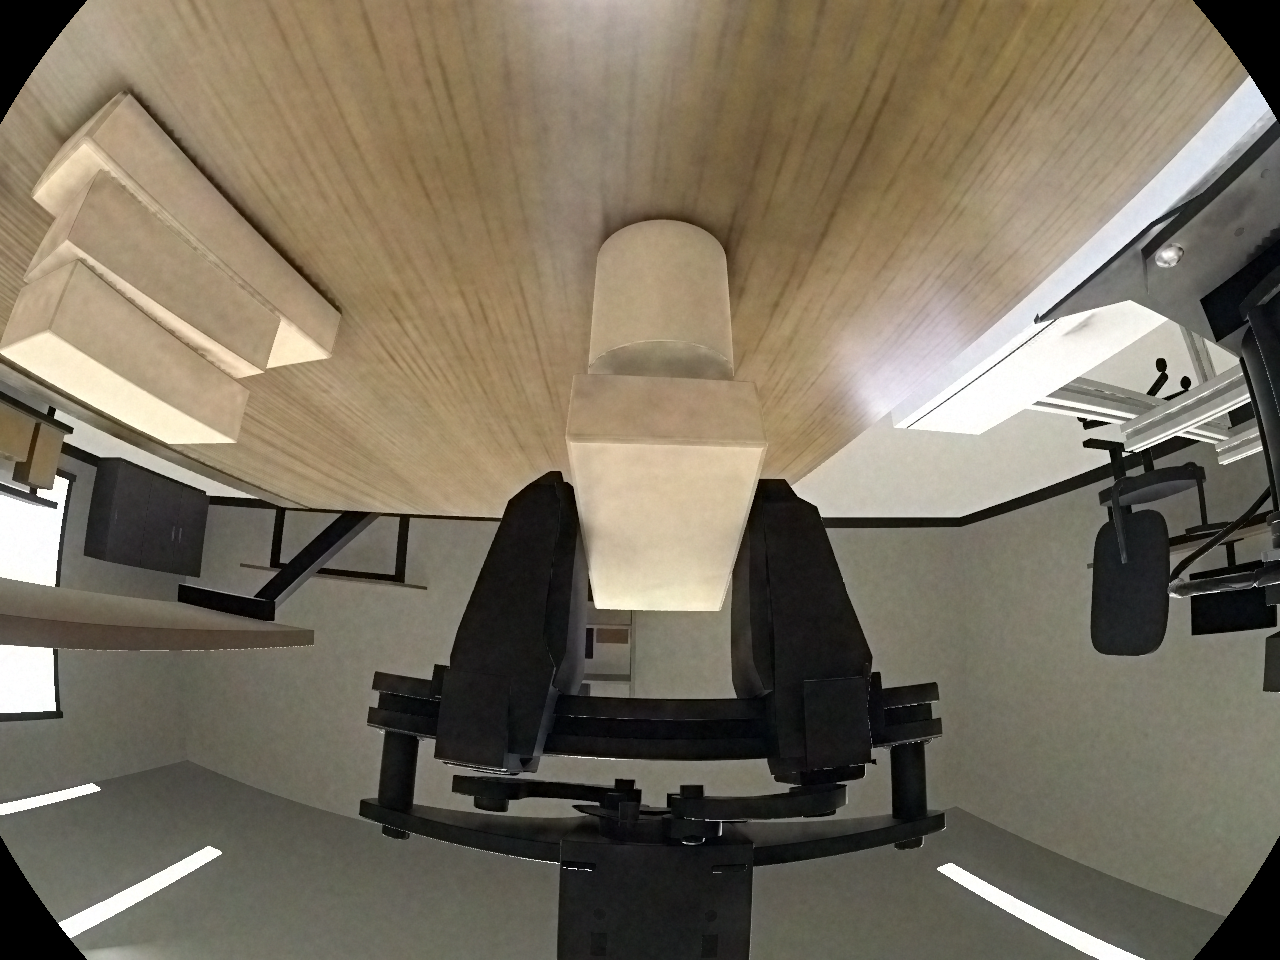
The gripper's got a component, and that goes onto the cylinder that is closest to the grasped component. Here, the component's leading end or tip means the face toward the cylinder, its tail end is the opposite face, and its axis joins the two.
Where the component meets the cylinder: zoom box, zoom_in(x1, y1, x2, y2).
zoom_in(510, 300, 820, 610)
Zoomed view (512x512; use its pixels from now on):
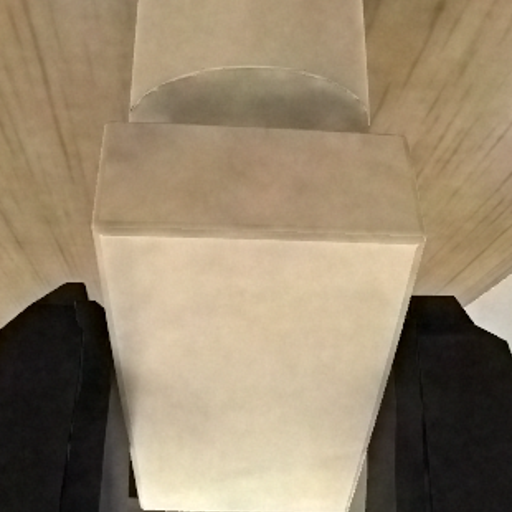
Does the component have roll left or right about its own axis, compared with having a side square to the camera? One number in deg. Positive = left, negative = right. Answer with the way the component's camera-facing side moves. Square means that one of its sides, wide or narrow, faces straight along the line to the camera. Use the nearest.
-1
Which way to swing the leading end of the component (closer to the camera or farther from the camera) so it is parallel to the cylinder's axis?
Closer
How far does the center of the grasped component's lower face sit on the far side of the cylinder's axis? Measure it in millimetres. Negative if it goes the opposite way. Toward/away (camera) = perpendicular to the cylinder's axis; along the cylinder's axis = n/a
10.1
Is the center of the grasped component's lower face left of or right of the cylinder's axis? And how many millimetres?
Right, 0.3 mm
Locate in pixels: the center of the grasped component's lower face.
[251, 311]
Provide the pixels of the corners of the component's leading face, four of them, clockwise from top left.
[104, 121], [411, 127], [343, 431], [148, 427]
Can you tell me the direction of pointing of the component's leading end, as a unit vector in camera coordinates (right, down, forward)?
[0.03, -0.79, 0.62]
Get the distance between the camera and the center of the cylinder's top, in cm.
10.2 cm
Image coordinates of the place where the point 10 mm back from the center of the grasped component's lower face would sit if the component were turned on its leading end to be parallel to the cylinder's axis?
[250, 390]
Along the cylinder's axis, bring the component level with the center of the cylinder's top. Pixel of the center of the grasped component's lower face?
[251, 163]
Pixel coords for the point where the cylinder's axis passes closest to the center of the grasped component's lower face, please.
[248, 289]
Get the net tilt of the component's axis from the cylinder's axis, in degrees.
23°
